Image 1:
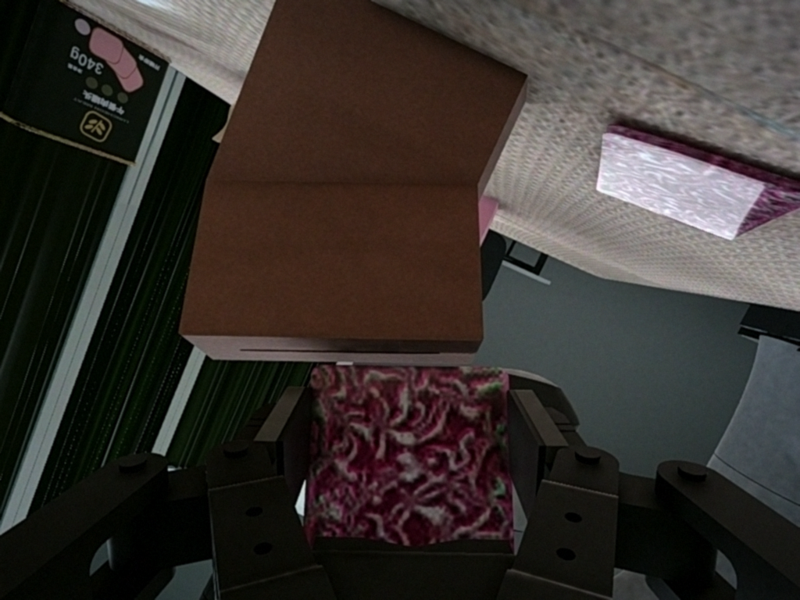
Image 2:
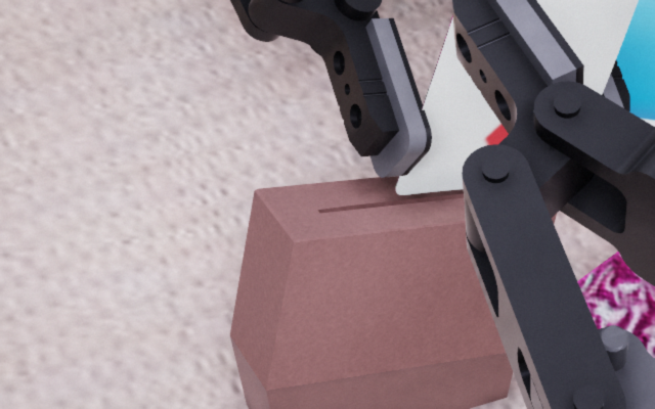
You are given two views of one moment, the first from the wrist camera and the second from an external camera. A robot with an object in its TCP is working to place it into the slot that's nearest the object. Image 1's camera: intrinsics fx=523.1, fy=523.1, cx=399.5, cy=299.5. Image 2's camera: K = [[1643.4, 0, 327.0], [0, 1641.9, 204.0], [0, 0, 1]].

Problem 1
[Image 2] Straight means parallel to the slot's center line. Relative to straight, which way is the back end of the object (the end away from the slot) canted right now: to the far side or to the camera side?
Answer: Camera side
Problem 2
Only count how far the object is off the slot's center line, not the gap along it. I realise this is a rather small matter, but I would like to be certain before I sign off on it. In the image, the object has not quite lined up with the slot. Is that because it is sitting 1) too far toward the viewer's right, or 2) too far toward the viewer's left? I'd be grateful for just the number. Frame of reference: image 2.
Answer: 1
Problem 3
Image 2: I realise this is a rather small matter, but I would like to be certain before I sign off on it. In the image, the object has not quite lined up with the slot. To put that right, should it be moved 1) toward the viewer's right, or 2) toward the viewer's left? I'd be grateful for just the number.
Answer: 2
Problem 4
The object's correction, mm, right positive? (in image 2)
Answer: -17.5 mm
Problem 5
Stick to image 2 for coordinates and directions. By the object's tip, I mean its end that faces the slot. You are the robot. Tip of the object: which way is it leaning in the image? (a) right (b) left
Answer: b
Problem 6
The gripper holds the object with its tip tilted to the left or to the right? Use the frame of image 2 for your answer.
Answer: The tip is tilted to the left.
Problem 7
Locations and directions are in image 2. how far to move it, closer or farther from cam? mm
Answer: closer, 10.7 mm
